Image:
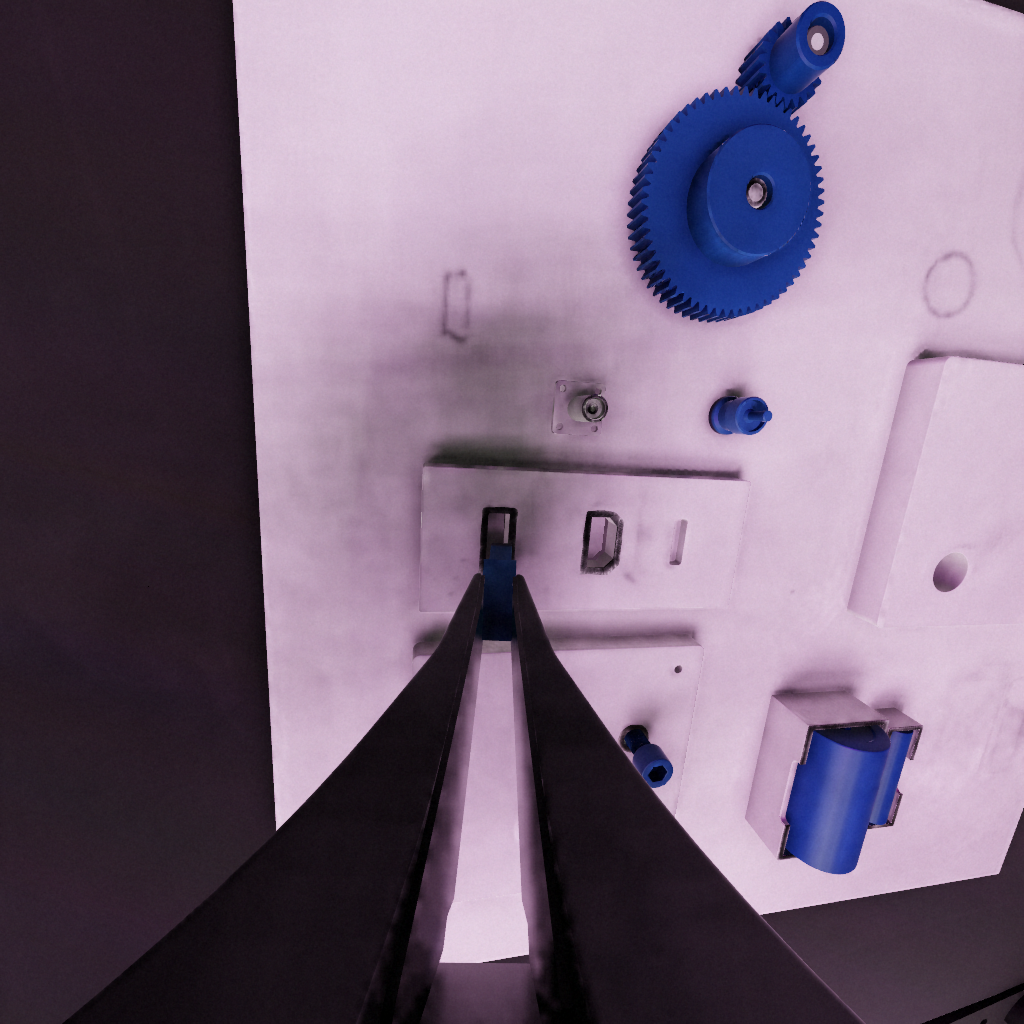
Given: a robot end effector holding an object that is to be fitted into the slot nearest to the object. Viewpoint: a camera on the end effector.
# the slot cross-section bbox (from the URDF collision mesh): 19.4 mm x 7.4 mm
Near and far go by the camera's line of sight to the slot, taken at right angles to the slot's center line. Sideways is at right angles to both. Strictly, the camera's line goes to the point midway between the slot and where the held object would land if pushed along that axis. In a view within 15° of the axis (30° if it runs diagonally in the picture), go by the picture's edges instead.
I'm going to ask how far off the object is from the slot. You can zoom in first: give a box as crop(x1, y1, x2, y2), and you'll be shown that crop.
crop(390, 470, 570, 650)
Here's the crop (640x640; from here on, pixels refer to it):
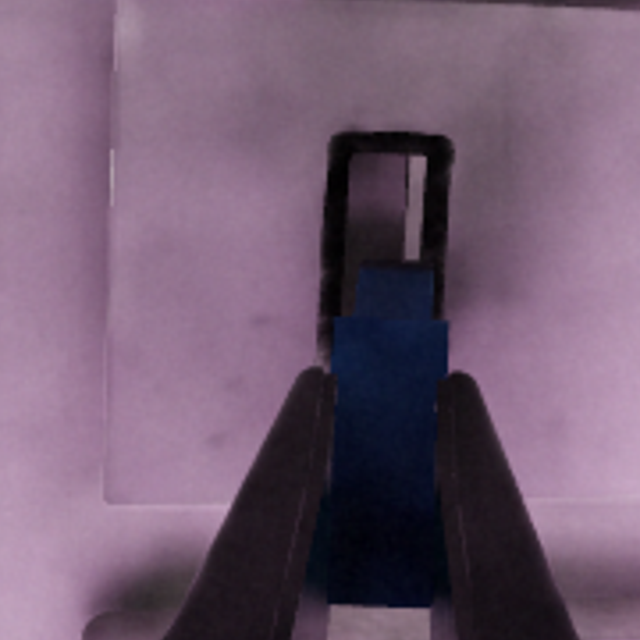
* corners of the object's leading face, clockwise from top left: (360, 258), (433, 261), (427, 434), (357, 432)
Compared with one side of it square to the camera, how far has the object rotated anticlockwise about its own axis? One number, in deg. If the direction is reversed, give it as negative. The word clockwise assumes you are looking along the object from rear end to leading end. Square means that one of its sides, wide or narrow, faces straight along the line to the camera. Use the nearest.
2
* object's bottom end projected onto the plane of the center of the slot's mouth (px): (377, 313)
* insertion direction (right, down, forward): [-0.18, -0.22, 0.96]
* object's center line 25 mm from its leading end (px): (381, 541)
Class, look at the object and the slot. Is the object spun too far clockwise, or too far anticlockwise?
anticlockwise
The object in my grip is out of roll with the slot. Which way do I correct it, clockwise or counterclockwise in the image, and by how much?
Clockwise, by 3°.
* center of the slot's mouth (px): (382, 254)
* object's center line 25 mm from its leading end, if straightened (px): (449, 466)
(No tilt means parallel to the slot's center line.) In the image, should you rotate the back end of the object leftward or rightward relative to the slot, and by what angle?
Rightward, 16°
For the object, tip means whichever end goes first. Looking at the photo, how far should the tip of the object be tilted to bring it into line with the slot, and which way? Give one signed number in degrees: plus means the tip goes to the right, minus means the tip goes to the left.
-16°
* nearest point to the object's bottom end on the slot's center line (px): (399, 286)
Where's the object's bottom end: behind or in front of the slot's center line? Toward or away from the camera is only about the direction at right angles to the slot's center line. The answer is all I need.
behind
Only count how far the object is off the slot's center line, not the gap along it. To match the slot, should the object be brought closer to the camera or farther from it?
Closer
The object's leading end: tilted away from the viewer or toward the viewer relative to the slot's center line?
toward
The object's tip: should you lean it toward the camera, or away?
away
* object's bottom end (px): (394, 349)
